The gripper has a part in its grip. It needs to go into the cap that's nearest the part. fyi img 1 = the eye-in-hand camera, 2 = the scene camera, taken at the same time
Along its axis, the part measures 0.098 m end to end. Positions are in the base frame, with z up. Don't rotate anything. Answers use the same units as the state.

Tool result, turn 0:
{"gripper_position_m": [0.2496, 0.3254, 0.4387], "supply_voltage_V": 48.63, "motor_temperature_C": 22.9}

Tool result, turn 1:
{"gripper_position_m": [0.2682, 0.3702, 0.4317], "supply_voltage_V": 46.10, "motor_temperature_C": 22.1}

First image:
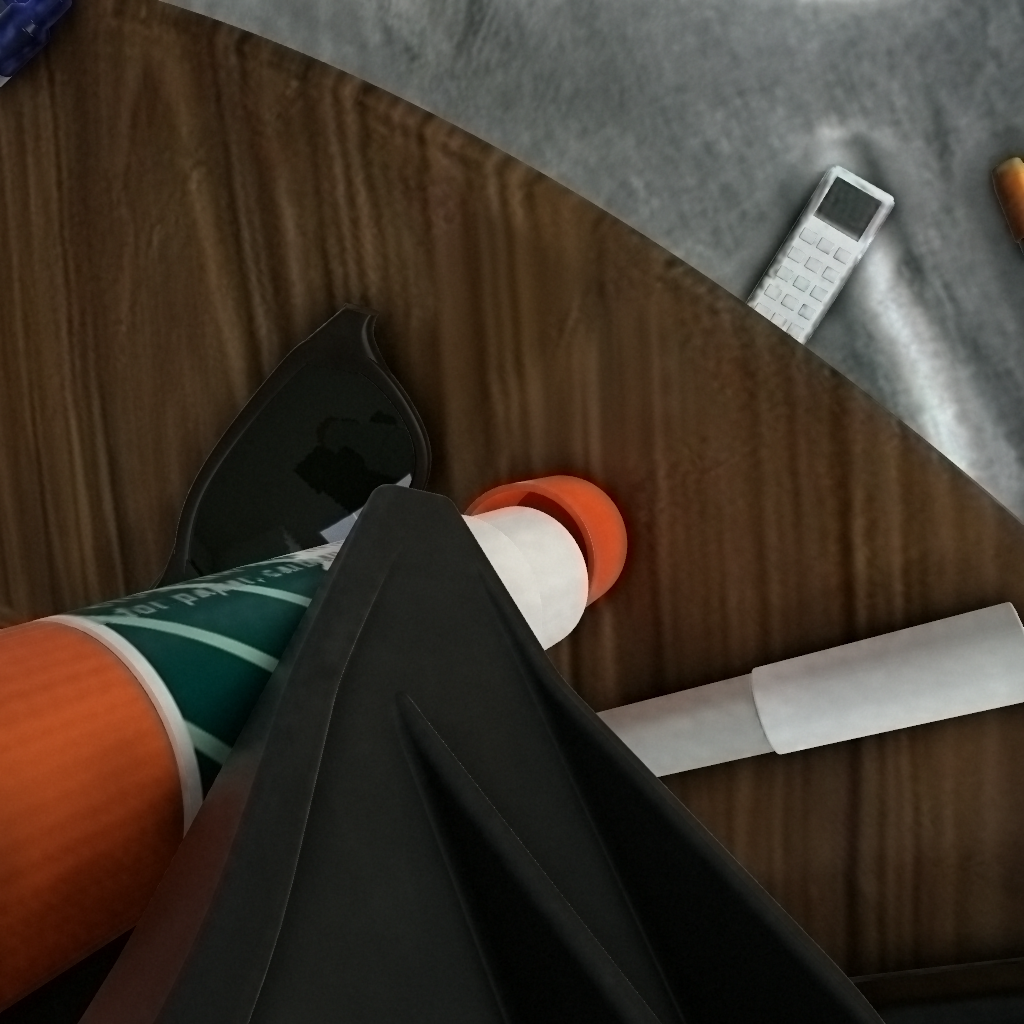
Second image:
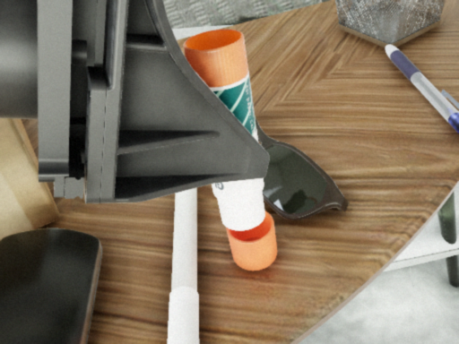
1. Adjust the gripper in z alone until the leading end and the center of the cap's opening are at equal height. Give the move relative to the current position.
[0.0000, 0.0000, -0.0107]

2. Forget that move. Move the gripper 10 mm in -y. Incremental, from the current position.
[0.0000, -0.0100, 0.0000]

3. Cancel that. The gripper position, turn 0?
[0.2496, 0.3254, 0.4387]

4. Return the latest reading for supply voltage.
46.10 V

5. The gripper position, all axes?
[0.2682, 0.3702, 0.4317]
